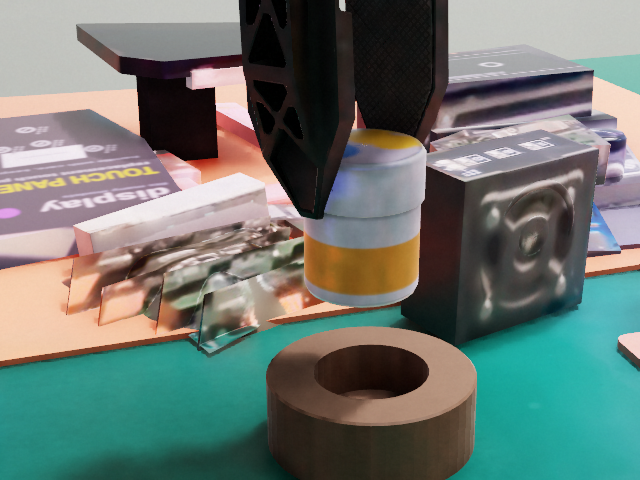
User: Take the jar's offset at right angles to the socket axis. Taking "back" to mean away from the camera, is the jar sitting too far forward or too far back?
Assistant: too far back
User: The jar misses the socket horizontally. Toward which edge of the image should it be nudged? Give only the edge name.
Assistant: right
